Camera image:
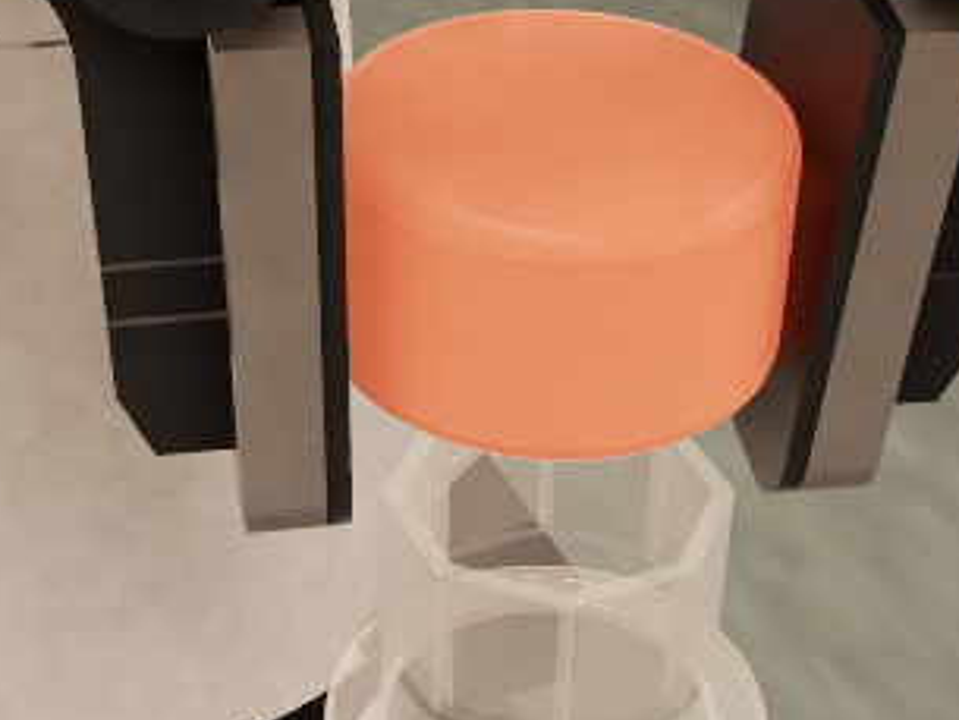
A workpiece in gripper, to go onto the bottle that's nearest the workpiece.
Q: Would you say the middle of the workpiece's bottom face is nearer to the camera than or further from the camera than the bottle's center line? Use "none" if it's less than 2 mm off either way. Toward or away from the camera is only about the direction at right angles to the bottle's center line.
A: none
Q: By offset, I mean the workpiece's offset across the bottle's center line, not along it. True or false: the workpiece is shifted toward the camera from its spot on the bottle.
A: False
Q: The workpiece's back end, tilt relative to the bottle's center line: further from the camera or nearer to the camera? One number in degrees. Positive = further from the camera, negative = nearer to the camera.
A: 2
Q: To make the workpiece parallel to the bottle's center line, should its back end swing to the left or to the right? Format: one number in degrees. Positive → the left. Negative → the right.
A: -1
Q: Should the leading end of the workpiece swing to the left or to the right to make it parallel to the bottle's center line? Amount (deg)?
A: Left, 1 deg
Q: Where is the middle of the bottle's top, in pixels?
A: (559, 490)
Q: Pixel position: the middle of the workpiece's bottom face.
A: (552, 338)
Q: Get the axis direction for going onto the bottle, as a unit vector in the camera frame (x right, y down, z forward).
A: [-0.08, 0.75, 0.66]
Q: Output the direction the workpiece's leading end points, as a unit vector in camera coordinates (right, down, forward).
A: [-0.07, 0.77, 0.64]
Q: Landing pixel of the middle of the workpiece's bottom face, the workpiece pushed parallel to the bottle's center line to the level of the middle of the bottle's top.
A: (544, 478)
